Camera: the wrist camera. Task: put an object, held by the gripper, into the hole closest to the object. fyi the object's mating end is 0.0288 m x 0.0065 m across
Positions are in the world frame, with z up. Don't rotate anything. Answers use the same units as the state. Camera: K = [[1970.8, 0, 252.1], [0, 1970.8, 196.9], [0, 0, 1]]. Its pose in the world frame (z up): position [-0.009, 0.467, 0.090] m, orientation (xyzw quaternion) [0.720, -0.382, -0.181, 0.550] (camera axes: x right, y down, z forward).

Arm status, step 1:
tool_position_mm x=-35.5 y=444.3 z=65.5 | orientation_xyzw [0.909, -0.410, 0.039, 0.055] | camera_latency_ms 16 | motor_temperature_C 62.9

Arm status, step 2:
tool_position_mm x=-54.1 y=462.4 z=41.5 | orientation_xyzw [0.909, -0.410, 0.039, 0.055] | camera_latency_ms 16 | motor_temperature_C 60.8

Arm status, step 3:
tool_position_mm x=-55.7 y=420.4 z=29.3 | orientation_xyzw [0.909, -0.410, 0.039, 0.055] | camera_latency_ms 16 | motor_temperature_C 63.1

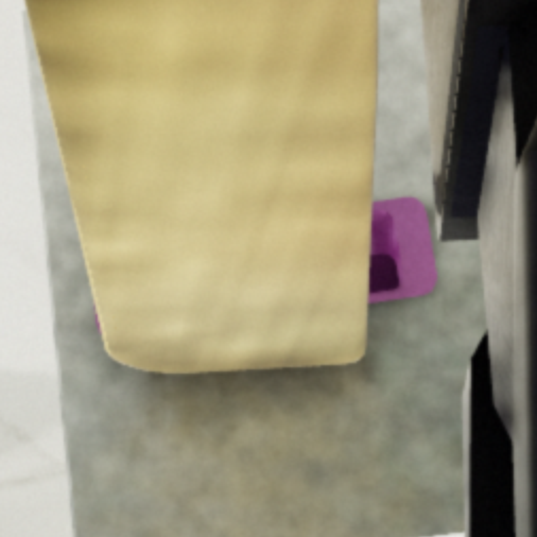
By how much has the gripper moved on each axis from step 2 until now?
x=-1.6 y=-42.0 z=-12.2
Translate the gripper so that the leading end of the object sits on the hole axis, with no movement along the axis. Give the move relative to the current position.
x=3.3 y=-3.2 z=-8.8
